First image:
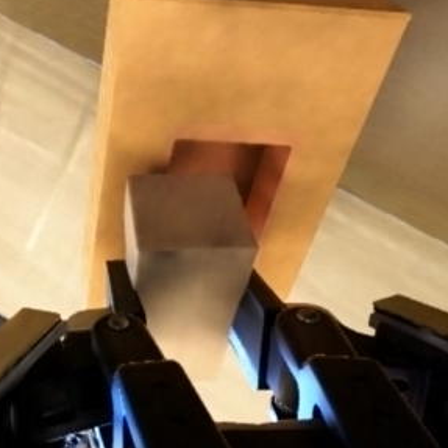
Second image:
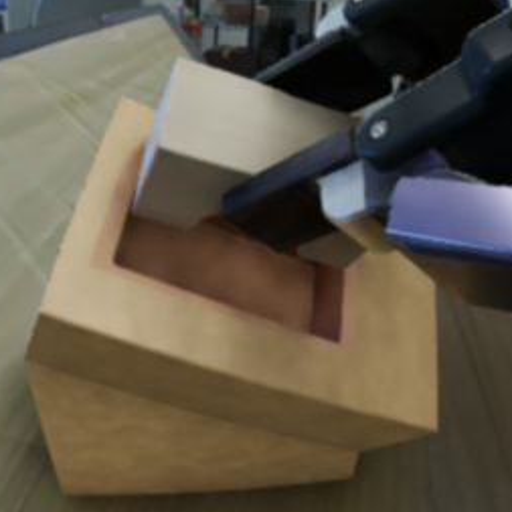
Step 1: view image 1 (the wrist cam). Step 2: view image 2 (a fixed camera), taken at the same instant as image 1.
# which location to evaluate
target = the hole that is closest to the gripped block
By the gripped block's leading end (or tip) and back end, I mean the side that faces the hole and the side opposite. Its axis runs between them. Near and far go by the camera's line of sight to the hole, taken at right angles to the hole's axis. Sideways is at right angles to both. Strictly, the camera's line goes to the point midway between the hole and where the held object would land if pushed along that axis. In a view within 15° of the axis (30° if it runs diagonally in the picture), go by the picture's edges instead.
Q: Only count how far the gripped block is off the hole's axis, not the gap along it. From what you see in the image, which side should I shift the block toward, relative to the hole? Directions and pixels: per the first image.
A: The right

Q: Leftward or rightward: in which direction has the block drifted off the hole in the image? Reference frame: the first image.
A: Leftward

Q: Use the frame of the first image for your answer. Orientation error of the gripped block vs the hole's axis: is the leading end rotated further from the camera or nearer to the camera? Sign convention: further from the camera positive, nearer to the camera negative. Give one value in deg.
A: -6

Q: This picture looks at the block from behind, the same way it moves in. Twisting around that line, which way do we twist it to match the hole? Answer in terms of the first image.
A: Clockwise.

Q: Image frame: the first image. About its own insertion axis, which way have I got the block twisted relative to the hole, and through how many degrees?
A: Counterclockwise, through 5 degrees.

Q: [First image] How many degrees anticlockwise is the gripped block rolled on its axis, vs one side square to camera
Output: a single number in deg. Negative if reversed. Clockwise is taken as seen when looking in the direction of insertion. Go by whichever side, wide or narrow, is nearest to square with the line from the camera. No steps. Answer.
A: -14
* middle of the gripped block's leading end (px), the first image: x=167, y=248
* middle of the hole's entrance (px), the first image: x=208, y=232
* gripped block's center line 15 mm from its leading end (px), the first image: x=175, y=286
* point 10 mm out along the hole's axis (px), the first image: x=214, y=253
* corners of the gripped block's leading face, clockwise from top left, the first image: x=126, y=173, x=231, y=171, x=199, y=308, x=116, y=310
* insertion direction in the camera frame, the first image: [-0.01, -0.61, 0.79]
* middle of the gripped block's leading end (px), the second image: x=248, y=198
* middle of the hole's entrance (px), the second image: x=243, y=252
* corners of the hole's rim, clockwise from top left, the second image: x=145, y=157, x=345, y=243, x=340, y=344, x=111, y=263
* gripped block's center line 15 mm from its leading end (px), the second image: x=269, y=168
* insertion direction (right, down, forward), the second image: [-0.48, 0.43, 0.77]
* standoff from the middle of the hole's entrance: 5.3 mm
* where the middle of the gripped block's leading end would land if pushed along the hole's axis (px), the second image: x=239, y=208
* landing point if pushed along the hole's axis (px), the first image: x=164, y=238

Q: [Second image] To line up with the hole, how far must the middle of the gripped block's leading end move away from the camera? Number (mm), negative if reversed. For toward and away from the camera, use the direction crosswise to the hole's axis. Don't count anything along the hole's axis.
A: -10.4
